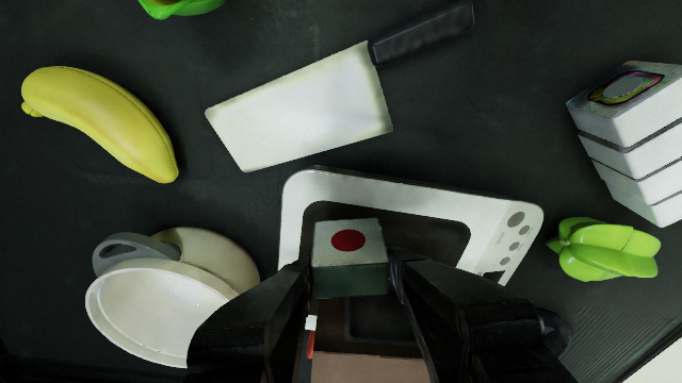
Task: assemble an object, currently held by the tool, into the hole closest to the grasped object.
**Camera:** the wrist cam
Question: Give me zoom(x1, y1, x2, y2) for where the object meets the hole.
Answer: zoom(160, 103, 440, 383)
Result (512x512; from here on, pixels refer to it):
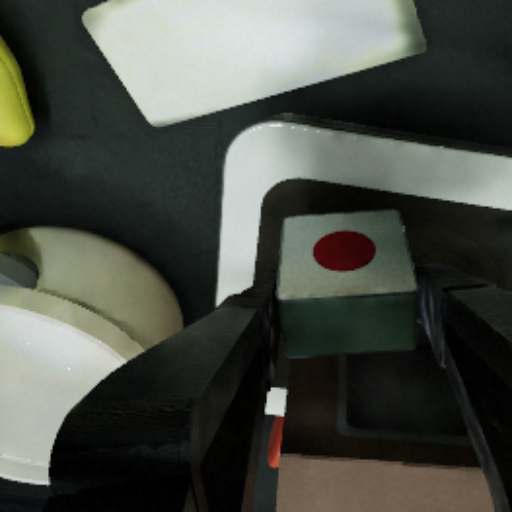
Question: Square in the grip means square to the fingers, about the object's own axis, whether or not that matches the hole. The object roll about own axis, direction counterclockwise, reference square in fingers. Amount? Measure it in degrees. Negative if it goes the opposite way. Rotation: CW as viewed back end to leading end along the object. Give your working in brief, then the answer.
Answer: Across its leading end, its midline runs from (287, 309) to (407, 301)
Square in the fingers, that would run from (287, 309) to (407, 300)
So it's rolled about 1° clockwise
Answer: -1
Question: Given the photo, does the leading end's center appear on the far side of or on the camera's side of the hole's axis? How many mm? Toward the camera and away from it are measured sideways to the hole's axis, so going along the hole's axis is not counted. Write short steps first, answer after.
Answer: Leading end at (347, 305), hole at (408, 371)
Gap along the axis ≈ 13.4 mm
Pushed straight in, it lands at (343, 335)
Its miss has a component of 19.2 px away from the camera
Scale that way ≈ 2.57 px/mm
Offset = 19.2 / 2.57 = 7.5 mm
Answer: far side, 7.5 mm
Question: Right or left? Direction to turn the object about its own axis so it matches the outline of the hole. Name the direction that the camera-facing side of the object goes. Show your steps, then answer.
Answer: Across its leading end, its midline runs from (287, 309) to (407, 301)
Matched to the hole, that would run from (287, 306) to (408, 303)
So it's rolled about 3° right
Answer: left
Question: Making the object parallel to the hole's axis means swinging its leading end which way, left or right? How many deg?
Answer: left, 9°
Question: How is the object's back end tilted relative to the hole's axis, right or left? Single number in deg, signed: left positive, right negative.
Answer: 9
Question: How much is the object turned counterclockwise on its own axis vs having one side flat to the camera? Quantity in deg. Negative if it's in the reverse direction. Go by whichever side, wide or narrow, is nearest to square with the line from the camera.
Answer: 1
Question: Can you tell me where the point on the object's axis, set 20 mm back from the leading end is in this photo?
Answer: (344, 254)
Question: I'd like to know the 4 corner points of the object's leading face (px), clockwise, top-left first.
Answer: (290, 268), (398, 260), (419, 351), (284, 360)
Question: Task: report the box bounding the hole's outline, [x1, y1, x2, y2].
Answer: [346, 317, 486, 438]
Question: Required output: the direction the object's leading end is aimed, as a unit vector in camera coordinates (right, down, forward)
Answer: [0.06, 0.87, 0.48]
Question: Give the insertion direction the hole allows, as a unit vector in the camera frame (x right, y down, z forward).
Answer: [-0.09, 0.86, 0.49]
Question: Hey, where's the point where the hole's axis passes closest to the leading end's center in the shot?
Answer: (416, 340)
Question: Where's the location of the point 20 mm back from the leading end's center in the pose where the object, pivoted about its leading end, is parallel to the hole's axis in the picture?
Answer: (354, 255)
